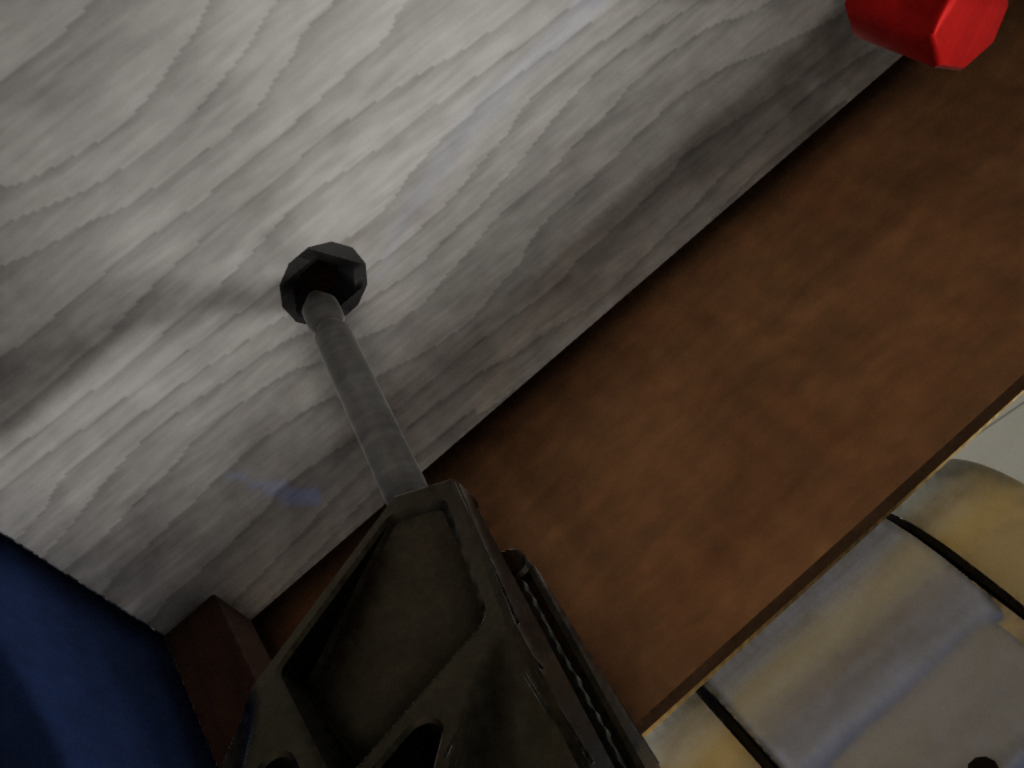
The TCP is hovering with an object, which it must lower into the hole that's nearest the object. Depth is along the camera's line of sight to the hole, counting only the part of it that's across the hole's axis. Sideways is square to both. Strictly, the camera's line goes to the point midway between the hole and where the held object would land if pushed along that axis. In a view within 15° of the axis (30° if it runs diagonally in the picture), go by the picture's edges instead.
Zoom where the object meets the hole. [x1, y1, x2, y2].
[190, 170, 460, 440]
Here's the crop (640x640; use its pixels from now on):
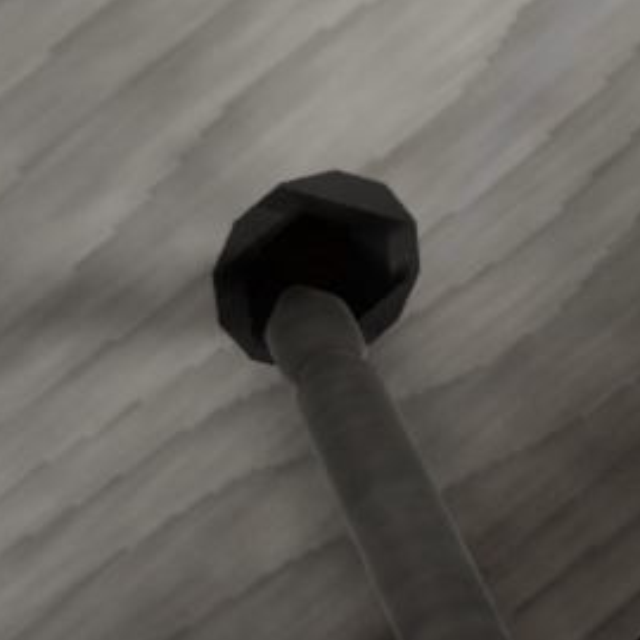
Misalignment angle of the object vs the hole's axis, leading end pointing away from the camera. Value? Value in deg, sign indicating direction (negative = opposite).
0
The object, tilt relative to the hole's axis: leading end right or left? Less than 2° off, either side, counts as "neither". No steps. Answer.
right
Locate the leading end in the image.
[294, 298]
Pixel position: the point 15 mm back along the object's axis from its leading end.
[384, 489]
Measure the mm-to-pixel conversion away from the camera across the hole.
18.1
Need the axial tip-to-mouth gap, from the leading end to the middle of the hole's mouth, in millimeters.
1.0 mm
